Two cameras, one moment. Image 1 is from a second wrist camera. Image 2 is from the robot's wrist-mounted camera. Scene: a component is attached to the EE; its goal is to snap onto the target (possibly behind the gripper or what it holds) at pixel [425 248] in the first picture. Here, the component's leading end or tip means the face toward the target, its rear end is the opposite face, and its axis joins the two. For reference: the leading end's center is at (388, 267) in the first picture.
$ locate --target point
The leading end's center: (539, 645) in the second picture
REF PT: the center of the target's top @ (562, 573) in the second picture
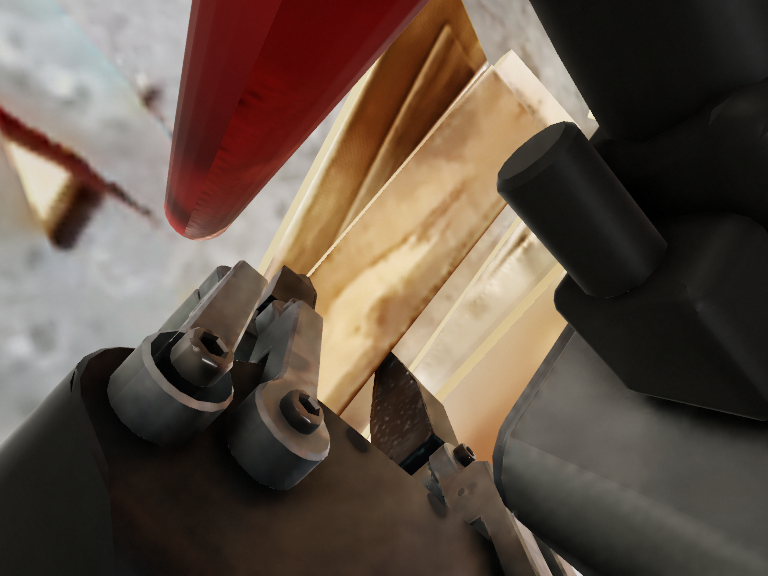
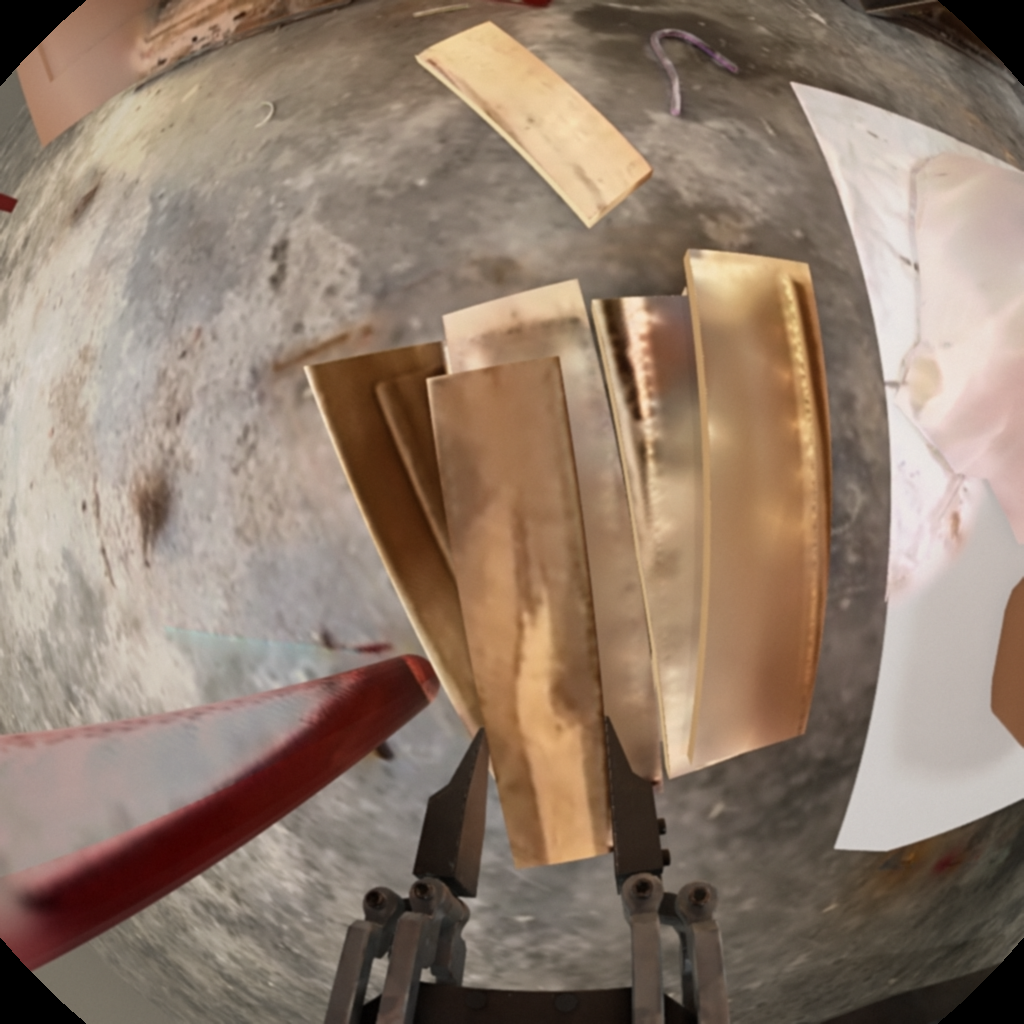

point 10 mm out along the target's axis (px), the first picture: (436, 246)
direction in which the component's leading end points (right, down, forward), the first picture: [-0.39, 0.04, 0.92]
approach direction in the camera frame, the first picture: [-0.38, 0.01, 0.93]
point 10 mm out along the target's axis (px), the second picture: (561, 578)
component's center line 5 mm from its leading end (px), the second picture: (538, 650)
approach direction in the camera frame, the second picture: [0.15, -0.04, 0.99]
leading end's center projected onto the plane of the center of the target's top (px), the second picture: (542, 635)
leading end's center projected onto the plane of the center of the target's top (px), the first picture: (377, 269)

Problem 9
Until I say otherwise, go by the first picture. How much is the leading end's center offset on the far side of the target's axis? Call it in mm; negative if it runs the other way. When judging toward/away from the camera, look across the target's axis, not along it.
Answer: -23.3

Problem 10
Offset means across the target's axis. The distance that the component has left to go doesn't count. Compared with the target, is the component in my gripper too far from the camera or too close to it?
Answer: It's too close to the camera.

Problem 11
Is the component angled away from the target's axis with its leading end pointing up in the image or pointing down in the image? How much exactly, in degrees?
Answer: down, 1.4°

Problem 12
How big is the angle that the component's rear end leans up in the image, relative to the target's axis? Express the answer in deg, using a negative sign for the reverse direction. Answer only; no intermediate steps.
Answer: 1.4

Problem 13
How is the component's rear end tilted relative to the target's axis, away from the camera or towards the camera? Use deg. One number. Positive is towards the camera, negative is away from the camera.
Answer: -1.4

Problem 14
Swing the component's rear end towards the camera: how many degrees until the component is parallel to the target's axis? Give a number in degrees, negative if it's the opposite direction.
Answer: 1.4

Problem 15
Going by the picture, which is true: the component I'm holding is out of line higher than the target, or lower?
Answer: lower

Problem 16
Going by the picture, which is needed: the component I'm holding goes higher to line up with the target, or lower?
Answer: higher

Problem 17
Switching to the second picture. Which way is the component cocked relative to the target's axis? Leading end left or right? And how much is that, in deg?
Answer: right, 0.6°

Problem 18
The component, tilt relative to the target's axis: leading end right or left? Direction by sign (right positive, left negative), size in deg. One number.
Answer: 0.6
